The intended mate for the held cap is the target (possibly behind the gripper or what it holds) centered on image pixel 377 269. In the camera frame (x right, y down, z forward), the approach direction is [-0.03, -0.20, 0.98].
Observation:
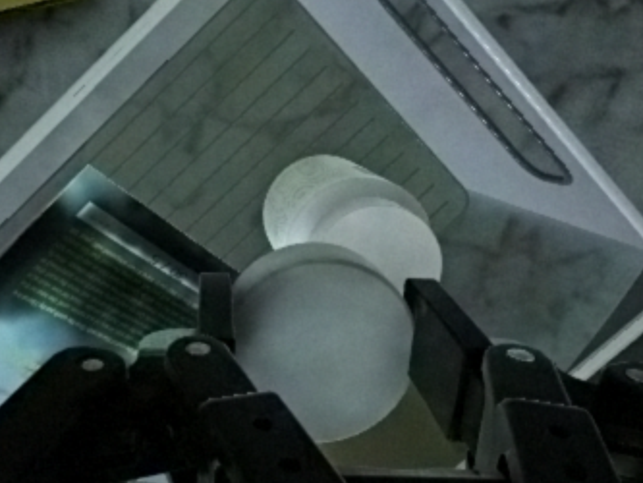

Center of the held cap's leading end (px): [309, 329]
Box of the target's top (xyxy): [312, 205, 442, 330]
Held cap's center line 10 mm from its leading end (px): [315, 345]
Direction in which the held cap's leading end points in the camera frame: [-0.01, -0.22, 0.98]
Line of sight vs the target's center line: 22°
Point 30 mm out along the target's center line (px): [408, 299]
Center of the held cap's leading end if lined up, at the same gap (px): [418, 309]
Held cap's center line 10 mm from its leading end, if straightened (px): [316, 344]
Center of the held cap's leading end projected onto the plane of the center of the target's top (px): [287, 285]

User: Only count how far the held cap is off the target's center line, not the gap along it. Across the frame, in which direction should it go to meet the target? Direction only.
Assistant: right

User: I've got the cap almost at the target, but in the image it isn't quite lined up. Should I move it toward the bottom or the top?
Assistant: top

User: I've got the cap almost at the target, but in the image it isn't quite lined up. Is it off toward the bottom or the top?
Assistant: bottom
